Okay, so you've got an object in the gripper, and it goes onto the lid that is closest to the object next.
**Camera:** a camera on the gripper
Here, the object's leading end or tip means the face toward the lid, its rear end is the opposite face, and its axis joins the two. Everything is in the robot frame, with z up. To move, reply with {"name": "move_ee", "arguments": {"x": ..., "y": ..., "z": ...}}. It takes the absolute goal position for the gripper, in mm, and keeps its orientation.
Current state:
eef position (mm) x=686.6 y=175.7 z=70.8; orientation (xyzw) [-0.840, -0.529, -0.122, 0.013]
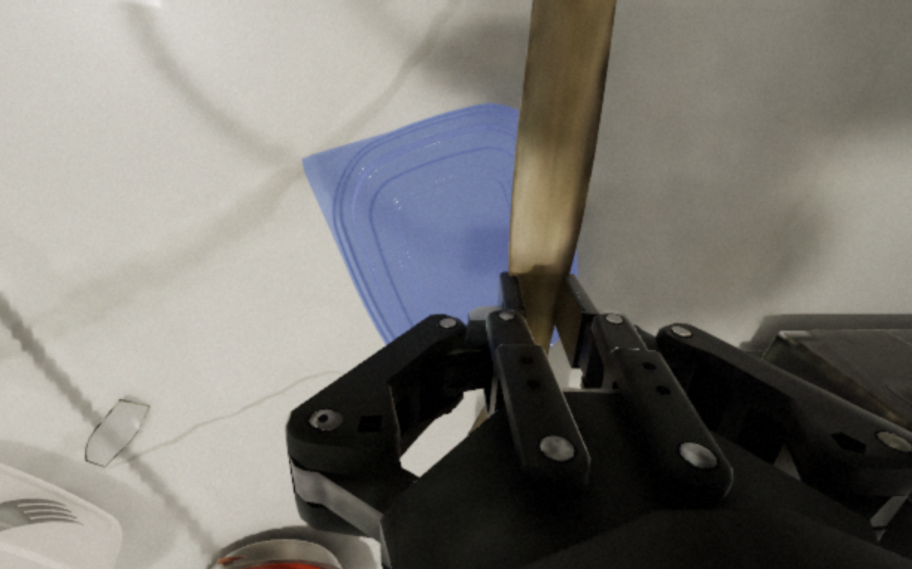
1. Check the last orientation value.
[-0.840, -0.529, -0.122, 0.013]
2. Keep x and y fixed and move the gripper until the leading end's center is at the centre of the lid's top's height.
{"name": "move_ee", "arguments": {"x": 686.6, "y": 175.7, "z": 8.3}}
